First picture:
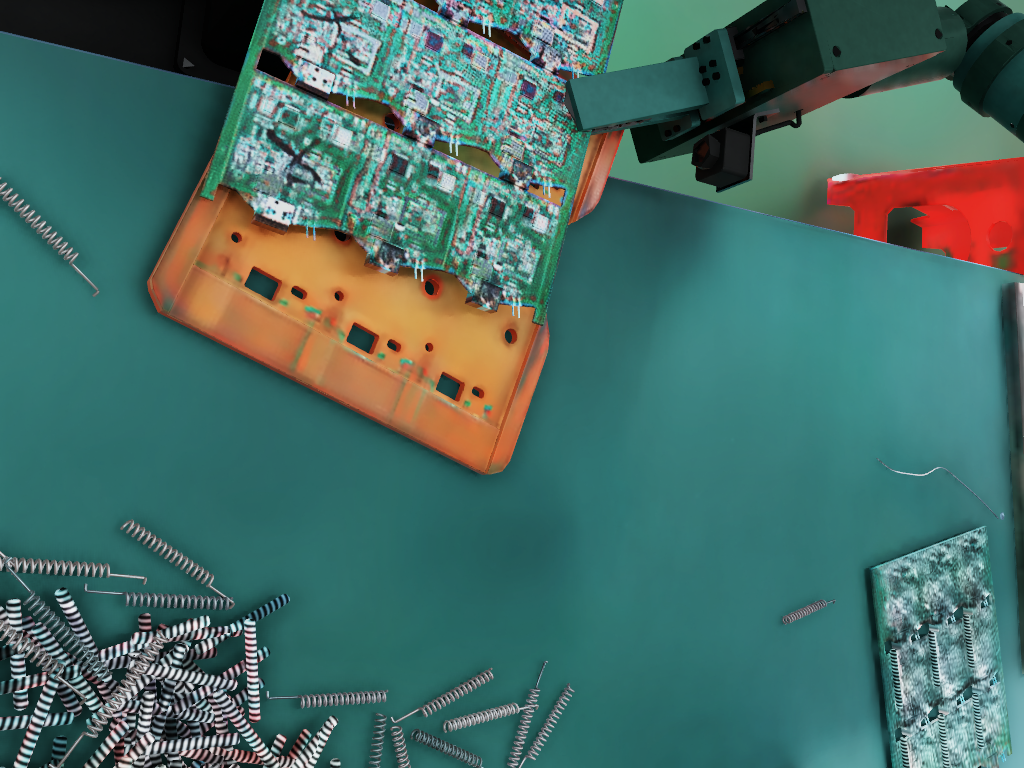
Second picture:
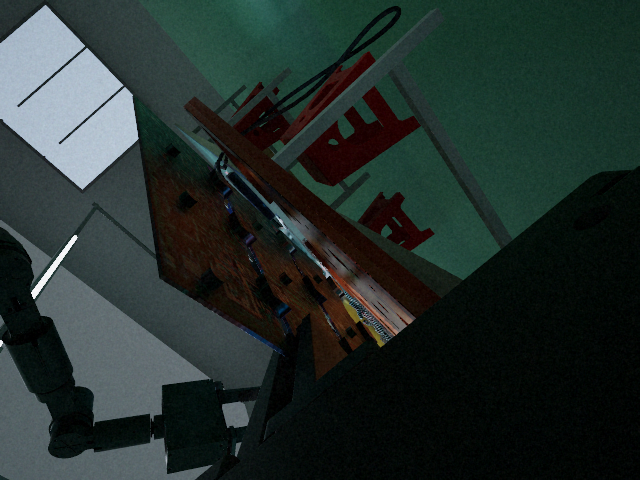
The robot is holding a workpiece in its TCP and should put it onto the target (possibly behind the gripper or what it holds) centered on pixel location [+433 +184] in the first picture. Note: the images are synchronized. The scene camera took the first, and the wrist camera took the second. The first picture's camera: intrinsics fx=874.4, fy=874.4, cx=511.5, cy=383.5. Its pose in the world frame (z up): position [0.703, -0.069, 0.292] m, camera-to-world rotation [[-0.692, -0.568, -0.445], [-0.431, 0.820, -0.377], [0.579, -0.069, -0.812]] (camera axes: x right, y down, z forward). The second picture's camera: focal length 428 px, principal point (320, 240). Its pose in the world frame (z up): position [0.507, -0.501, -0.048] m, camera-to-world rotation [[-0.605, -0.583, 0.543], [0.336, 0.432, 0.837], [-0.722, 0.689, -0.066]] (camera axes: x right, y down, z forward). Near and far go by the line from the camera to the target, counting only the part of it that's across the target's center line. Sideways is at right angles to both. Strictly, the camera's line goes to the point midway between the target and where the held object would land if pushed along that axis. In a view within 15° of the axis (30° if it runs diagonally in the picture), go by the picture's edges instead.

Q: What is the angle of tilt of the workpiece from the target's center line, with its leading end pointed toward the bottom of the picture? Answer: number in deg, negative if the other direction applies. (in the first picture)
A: 4

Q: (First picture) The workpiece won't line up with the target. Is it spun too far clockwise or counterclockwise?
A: It's spun 8° too far counterclockwise.

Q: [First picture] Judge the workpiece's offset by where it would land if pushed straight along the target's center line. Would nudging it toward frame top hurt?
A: Yes

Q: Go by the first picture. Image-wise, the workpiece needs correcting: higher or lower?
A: Lower

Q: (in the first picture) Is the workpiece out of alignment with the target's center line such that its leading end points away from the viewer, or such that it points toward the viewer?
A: away
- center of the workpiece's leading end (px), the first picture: (444, 106)
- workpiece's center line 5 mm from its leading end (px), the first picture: (448, 102)
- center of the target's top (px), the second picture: (368, 295)
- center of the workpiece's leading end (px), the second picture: (304, 280)
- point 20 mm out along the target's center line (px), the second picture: (341, 322)
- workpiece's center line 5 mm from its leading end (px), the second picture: (297, 287)
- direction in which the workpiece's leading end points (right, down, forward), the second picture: [0.75, -0.66, -0.08]
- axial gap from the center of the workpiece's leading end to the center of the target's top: 18.7 mm
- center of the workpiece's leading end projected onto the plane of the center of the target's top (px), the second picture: (330, 255)
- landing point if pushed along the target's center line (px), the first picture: (424, 119)
